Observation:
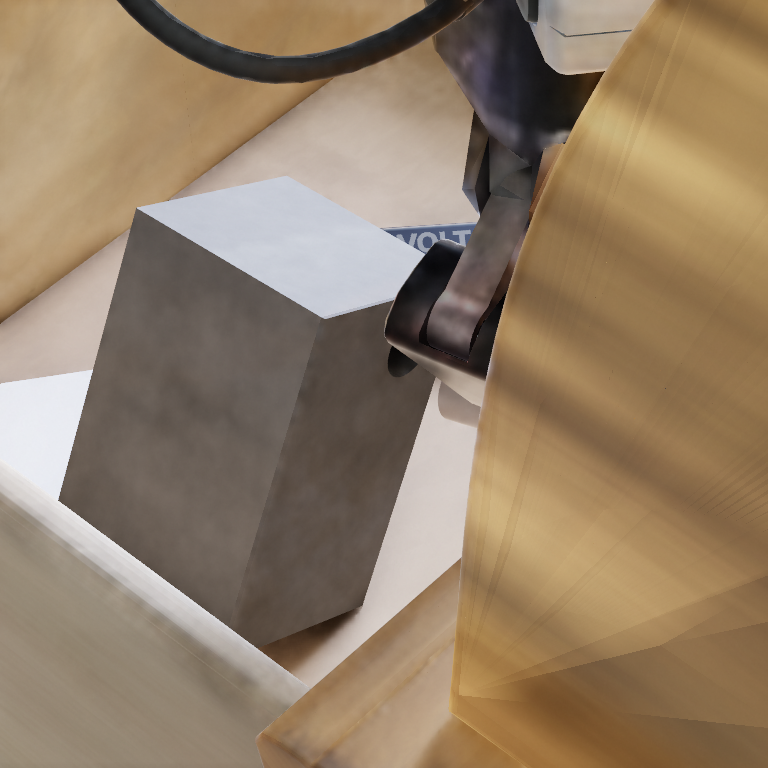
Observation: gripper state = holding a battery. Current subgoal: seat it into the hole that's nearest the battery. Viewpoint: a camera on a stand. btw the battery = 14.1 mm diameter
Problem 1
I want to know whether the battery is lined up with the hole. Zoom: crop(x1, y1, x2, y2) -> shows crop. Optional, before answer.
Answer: crop(340, 280, 510, 450)
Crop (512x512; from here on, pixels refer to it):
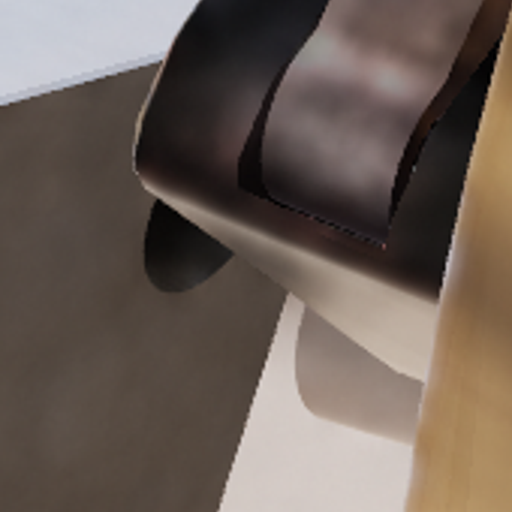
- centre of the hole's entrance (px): (214, 195)
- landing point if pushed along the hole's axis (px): (214, 254)
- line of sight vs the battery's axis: 61 deg
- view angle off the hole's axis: 63 deg
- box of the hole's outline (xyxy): [143, 97, 284, 292]
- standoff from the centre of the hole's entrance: 11.2 mm
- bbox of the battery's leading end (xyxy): [278, 232, 380, 412]
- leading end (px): (329, 322)
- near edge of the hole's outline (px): (170, 169)
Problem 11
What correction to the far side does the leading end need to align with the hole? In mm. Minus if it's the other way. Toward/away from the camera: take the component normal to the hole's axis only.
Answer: -4.9
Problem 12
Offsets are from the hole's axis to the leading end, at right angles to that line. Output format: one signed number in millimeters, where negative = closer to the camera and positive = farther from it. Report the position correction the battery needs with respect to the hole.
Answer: -4.9
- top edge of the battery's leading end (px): (362, 235)
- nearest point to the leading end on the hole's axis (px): (330, 263)
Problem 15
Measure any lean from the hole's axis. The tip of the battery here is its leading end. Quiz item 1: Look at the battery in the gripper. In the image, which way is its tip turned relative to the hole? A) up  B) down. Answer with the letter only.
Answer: B
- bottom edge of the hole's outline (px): (158, 290)
